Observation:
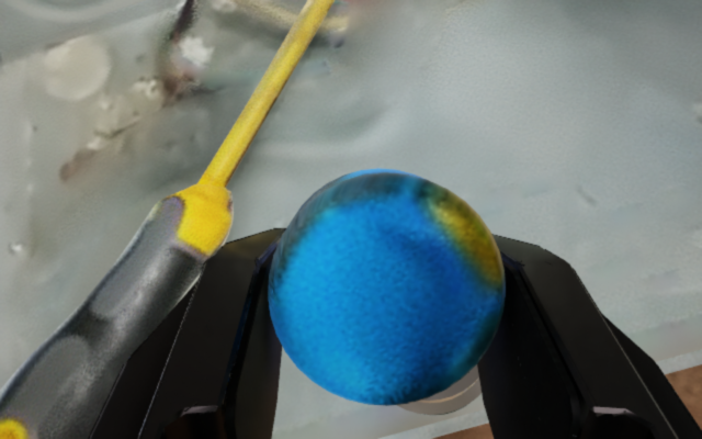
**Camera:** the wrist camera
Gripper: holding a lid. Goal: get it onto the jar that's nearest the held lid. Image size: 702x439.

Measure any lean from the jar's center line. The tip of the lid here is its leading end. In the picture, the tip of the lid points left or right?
left

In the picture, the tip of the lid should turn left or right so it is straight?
right

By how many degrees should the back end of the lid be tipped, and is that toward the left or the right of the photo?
9°, toward the left.

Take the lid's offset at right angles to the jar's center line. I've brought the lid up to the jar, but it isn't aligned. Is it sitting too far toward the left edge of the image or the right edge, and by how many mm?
The left edge, 6.7 mm

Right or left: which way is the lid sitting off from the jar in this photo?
left

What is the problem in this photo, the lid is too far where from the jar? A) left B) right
A

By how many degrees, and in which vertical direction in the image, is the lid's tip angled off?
28° up

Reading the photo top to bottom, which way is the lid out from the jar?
Toward the top

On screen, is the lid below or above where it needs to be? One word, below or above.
above

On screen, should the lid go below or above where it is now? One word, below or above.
below
